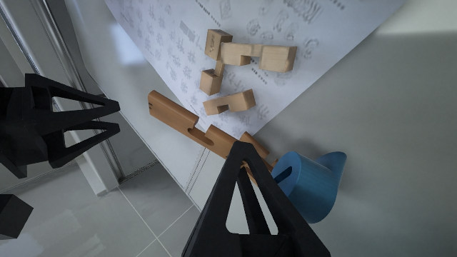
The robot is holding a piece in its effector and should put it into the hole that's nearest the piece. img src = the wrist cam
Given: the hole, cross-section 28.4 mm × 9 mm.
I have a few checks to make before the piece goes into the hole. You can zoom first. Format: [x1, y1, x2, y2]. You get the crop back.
[140, 57, 340, 257]
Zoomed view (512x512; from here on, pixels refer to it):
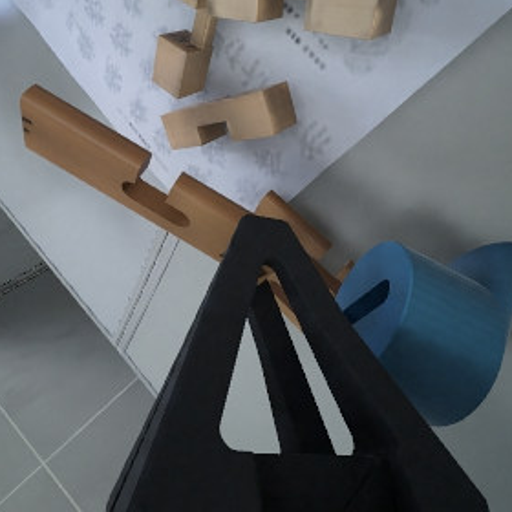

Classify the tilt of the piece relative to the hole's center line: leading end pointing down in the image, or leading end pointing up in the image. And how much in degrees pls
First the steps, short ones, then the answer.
Leading end at (275, 263)
50 mm back along its center line: (143, 184)
If it were straight, that would be at (138, 193)
The difference has a component of 10.0 px up in the image
At about 3.12 px/mm, that's 10.0 / 3.12 = 3.2 mm
Its rear end leans asin(3.2 / 50) = 4° that way, so its leading end points down in the image
So: 4° down

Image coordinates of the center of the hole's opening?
(362, 306)

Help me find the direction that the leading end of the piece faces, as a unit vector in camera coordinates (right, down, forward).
[0.86, 0.51, 0.01]

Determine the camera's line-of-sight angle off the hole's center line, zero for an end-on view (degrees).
65

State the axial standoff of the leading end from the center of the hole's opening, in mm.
31.9

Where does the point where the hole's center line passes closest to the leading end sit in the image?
(276, 262)
